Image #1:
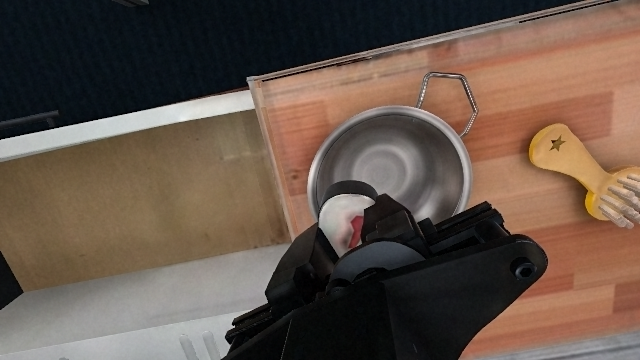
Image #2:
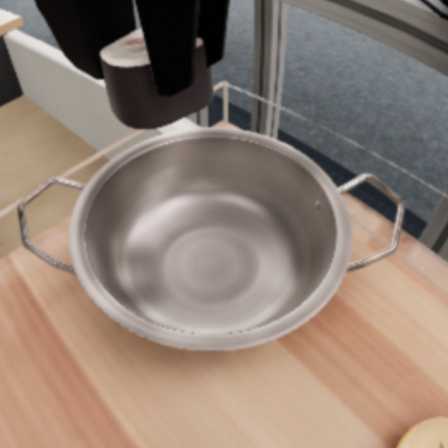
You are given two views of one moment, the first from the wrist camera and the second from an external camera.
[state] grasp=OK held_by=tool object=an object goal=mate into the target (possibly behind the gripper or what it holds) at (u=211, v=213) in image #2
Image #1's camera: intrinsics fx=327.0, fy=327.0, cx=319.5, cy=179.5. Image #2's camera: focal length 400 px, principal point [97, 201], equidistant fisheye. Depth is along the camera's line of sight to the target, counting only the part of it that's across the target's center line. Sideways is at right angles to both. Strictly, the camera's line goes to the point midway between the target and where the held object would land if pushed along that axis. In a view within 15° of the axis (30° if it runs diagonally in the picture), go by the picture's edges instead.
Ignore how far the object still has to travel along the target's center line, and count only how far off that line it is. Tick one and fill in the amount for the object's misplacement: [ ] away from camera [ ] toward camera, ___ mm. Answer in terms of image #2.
Away from camera, 21 mm
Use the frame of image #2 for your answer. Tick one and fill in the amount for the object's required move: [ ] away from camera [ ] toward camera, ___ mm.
Toward camera, 21 mm
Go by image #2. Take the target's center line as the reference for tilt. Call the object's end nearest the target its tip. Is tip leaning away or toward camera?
toward
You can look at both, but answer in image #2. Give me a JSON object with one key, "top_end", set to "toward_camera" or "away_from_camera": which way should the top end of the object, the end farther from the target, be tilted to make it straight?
{"top_end": "toward_camera"}
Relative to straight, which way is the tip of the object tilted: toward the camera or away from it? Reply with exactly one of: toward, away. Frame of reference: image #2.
toward
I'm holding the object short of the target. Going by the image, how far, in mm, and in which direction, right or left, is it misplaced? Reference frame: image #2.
13 mm, left
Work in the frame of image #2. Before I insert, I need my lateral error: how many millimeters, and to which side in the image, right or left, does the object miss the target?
13 mm, left
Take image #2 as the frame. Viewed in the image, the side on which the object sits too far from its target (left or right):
Left
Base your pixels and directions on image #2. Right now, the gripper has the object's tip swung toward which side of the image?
Right
